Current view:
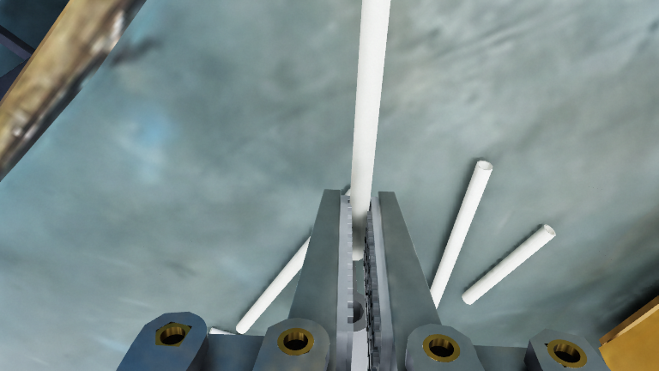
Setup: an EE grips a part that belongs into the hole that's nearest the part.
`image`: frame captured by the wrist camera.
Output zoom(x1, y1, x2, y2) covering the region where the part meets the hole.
zoom(270, 161, 480, 371)
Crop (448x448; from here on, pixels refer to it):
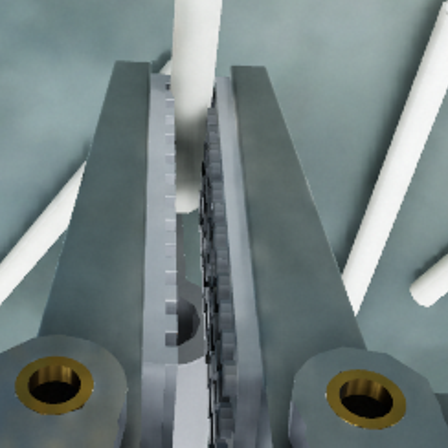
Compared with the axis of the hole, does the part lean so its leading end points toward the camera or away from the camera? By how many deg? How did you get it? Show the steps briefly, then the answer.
If it were straight, the part would be seen about 42° from end-on
It's seen about 38° from end-on
Its tail end leans 42 - 38 = 4° toward the camera, so its leading end points away from the camera
Final answer: away, 4°
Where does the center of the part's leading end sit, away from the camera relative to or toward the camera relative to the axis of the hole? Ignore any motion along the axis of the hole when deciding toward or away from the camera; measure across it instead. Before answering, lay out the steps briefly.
Leading end at (182, 198), hole at (169, 319)
Gap along the axis ≈ 33.0 mm
Pushed straight in, it lands at (170, 336)
Its miss has a component of 16.8 px toward the camera
Scale that way ≈ 5.22 px/mm
Offset = 16.8 / 5.22 = 3.2 mm
Final answer: toward
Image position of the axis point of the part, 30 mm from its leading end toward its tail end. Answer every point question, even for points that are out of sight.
(195, 42)
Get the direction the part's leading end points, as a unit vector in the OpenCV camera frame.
[-0.02, 0.72, 0.69]
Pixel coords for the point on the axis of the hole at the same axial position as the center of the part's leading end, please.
(181, 180)
